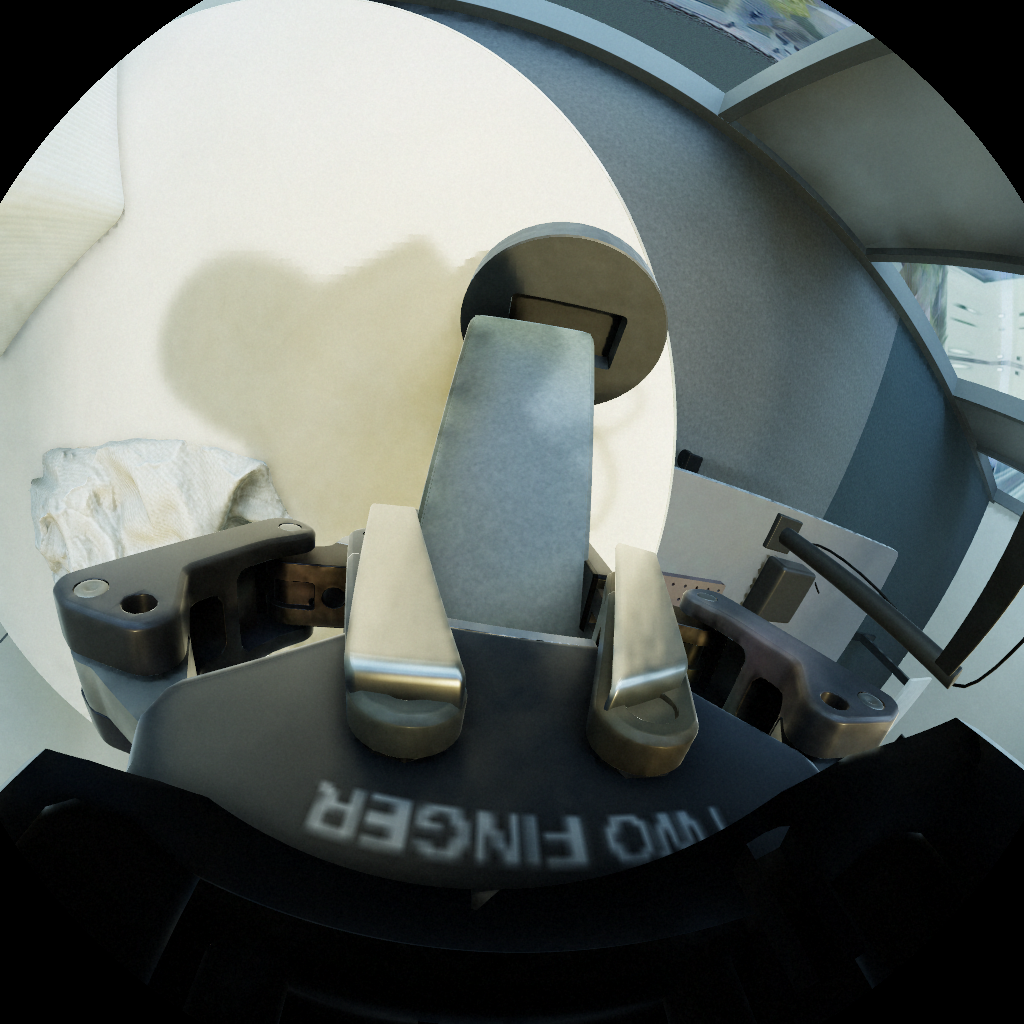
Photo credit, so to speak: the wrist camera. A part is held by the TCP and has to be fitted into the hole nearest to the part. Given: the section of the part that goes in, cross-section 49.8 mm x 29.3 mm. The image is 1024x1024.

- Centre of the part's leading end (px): (529, 346)
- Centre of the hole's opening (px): (564, 332)
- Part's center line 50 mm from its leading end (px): (515, 441)
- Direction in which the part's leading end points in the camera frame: [0.12, -0.90, 0.42]
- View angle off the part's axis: 42°
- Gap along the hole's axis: 13.8 mm
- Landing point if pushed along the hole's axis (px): (531, 329)
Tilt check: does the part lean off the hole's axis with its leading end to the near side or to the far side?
Near side
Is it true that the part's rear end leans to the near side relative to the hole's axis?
No
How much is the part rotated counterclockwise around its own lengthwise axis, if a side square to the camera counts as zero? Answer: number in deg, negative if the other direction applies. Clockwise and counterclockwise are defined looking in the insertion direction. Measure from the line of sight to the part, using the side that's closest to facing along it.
-2
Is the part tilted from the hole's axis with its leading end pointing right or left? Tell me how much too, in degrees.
Right, 1°
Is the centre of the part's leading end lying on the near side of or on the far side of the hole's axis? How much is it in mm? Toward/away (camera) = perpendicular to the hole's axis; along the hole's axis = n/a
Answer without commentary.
Near side, 0.3 mm
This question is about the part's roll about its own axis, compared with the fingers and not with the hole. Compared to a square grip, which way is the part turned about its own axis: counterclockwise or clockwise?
Counterclockwise
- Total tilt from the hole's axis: 8°
